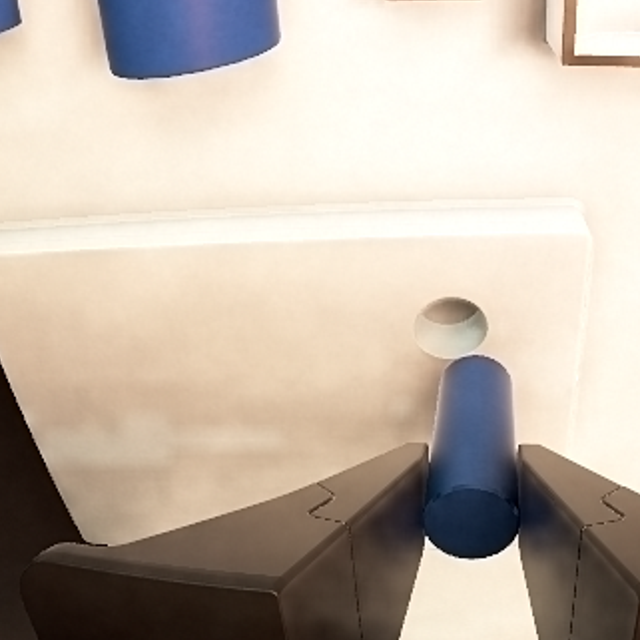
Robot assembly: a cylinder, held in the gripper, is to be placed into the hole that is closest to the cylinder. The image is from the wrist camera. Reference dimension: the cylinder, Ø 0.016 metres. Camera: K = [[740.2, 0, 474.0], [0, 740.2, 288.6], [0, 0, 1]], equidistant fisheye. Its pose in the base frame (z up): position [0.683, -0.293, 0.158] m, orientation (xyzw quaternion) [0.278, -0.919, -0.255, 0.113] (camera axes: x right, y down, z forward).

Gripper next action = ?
Tilt the cylinder's back end 4° right and 12° away from the camera, pivoting on its leading end. Shift the cylinder 4.6 mm left and 7.9 mm toward the camera. Then push it straight in.
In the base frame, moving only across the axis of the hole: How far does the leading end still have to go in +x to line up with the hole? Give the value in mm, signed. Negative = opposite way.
8.5
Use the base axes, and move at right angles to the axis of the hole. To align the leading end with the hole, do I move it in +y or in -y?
-y
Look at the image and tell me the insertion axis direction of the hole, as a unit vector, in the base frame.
[0.00, 0.00, -1.00]
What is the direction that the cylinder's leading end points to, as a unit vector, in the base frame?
[-0.19, 0.12, -0.97]
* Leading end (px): [476, 386]
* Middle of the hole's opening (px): [450, 328]
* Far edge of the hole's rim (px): [453, 358]
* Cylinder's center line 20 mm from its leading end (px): [474, 433]
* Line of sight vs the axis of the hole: 35°
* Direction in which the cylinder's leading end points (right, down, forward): [0.02, -0.35, 0.94]
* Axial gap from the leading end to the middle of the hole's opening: 11.7 mm
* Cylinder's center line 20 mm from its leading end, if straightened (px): [482, 449]
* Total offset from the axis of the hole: 9.2 mm
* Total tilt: 13°
